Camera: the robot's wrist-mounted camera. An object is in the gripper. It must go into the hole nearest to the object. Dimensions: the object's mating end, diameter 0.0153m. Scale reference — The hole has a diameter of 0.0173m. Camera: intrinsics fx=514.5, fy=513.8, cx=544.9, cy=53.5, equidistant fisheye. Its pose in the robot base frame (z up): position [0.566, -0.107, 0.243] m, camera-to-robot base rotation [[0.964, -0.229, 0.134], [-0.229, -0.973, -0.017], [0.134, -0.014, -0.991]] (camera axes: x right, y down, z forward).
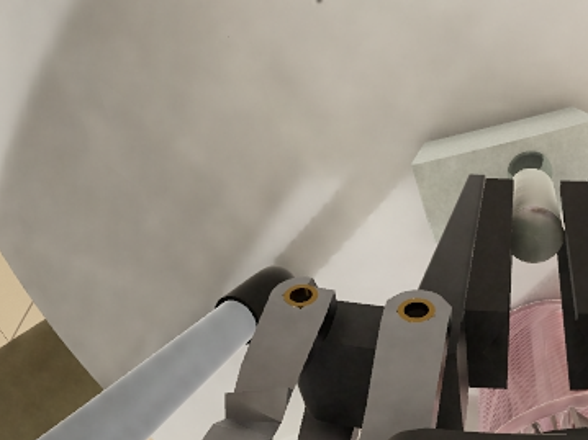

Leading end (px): (531, 189)
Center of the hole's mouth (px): (530, 173)
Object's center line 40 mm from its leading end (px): (536, 226)
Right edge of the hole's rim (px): (553, 172)
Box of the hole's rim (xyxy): [507, 151, 552, 194]
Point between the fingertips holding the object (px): (535, 218)
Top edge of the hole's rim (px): (530, 150)
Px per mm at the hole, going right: 2.6
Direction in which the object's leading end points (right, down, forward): [-0.06, 0.02, 1.00]

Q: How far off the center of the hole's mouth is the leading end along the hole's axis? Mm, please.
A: Hard to tell when looking along the axis: probably 21 to 42 mm. A side view would help.
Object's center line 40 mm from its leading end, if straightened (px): (548, 226)
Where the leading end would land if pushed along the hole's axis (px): (524, 173)

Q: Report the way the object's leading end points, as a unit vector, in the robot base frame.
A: [0.07, -0.02, -1.00]

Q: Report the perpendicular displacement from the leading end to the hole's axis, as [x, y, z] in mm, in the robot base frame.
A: [2.1, -0.3, 0.0]

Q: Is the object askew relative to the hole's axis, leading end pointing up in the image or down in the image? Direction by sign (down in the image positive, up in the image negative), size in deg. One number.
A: 0

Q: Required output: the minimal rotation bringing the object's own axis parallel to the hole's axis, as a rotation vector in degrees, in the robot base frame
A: [1, 4, 0]

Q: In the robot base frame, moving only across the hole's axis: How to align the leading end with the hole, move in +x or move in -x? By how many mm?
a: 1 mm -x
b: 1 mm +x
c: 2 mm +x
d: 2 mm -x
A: c

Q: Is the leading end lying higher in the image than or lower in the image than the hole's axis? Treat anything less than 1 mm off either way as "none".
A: none

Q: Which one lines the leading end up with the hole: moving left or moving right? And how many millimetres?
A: Right, 2 mm

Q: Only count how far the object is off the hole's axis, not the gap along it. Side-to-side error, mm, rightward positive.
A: -2 mm

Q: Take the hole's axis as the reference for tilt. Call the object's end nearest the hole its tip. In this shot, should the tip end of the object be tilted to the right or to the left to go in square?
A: It should be tilted to the left.

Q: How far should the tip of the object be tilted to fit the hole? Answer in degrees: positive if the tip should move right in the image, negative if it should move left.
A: -4°
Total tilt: 4 degrees
